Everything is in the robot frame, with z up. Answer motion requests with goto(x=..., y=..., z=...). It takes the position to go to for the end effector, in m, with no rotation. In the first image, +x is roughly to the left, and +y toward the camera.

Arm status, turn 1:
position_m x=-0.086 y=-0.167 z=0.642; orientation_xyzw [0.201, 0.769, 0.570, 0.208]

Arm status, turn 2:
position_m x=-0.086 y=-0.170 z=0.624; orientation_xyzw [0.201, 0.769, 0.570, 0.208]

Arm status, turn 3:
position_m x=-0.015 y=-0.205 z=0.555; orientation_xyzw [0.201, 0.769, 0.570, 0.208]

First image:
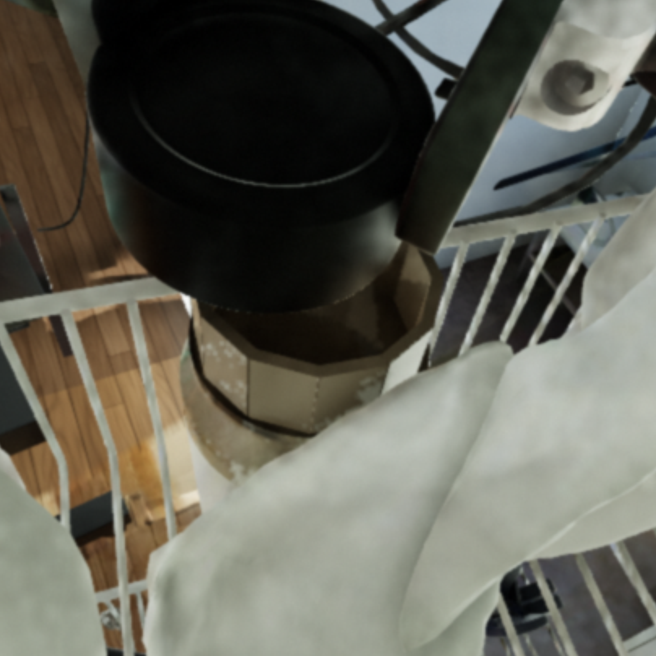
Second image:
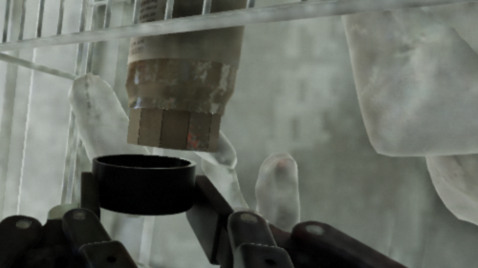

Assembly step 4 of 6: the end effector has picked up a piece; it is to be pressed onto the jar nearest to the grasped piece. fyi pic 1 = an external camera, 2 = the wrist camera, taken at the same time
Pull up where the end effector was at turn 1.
x=-0.086 y=-0.167 z=0.642

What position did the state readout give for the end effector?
x=-0.015 y=-0.205 z=0.555

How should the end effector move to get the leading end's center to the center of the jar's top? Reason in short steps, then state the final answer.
Now at x=-0.015 y=-0.205 z=0.555
Move by x=-0.008 y=0.010 z=-0.007
x: -0.015 - 0.008 = -0.023
y: -0.205 + 0.010 = -0.195
z: 0.555 - 0.007 = 0.548
Answer: goto(x=-0.023, y=-0.195, z=0.548)
